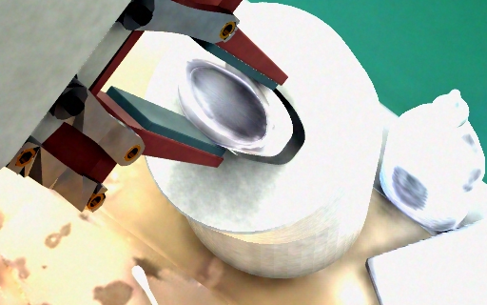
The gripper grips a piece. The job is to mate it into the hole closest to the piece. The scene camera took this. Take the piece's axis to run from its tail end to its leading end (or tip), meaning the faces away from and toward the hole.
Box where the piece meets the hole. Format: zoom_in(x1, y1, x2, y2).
zoom_in(130, 10, 330, 210)
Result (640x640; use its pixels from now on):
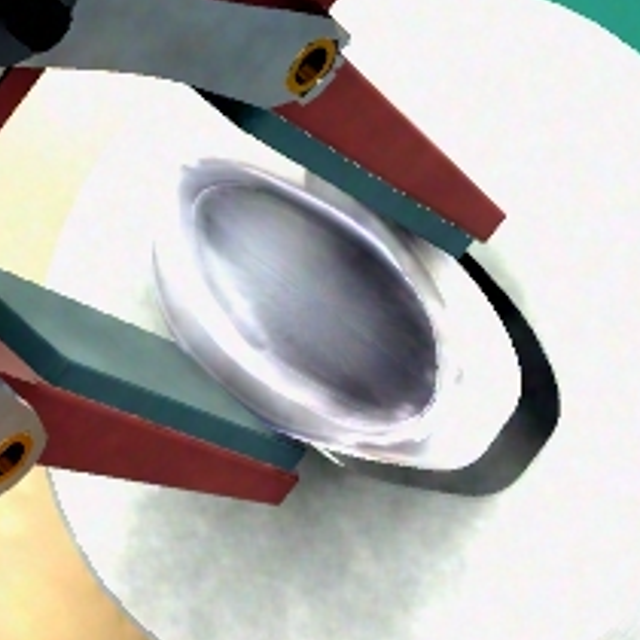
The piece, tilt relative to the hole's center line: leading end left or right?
right
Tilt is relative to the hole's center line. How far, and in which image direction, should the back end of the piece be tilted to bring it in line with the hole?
5° to the right
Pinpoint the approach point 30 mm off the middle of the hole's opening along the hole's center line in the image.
(291, 271)
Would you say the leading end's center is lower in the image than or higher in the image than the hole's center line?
higher
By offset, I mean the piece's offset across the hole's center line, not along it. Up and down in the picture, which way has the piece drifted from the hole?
Up
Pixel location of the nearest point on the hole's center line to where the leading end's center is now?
(363, 326)
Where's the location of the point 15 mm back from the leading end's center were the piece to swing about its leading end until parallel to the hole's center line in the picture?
(305, 285)
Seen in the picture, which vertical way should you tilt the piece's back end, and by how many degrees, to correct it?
Up, 2°
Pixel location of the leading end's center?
(349, 318)
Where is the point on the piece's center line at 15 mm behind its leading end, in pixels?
(295, 290)
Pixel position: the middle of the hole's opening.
(379, 338)
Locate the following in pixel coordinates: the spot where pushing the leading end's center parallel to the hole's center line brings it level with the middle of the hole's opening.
(365, 330)
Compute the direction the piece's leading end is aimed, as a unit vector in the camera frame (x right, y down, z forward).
[0.39, 0.16, 0.90]
